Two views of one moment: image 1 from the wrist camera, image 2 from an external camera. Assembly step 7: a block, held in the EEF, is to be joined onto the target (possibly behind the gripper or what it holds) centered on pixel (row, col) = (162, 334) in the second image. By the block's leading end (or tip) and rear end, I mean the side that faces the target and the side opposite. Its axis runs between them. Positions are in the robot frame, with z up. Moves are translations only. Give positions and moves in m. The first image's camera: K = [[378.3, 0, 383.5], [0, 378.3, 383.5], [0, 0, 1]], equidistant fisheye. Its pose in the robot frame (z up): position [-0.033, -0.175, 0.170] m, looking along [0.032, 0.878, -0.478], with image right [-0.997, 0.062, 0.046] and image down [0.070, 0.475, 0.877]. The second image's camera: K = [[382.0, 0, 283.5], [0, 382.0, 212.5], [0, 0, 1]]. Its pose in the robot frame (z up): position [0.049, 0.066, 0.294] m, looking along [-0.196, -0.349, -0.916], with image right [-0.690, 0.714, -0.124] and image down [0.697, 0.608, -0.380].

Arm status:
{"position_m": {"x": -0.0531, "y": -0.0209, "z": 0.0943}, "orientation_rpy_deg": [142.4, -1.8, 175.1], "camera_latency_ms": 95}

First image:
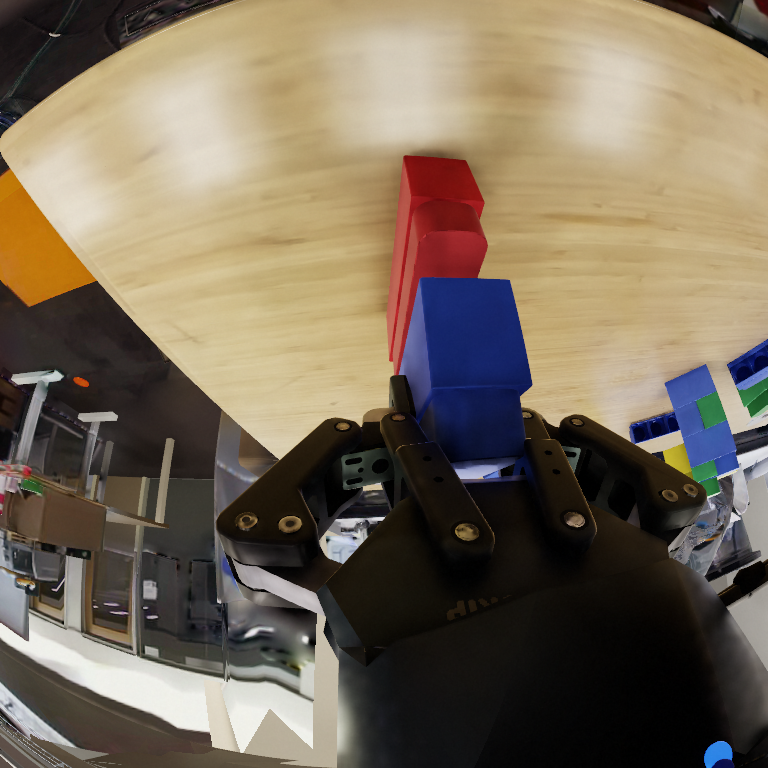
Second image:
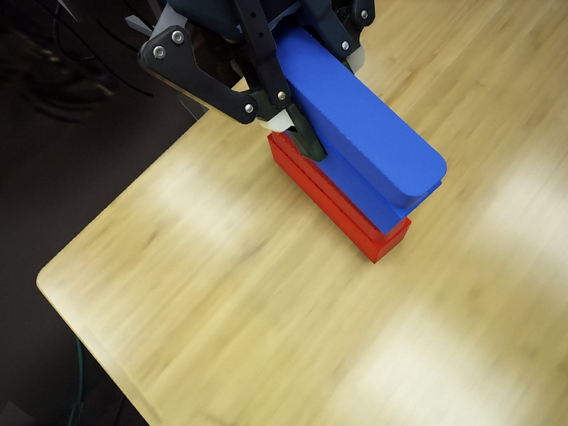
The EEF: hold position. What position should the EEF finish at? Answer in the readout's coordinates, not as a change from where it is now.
{"x": -0.0531, "y": -0.0209, "z": 0.0943}
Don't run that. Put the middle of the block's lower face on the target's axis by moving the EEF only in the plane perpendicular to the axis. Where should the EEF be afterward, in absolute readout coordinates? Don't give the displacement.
{"x": -0.0533, "y": -0.0208, "z": 0.0943}
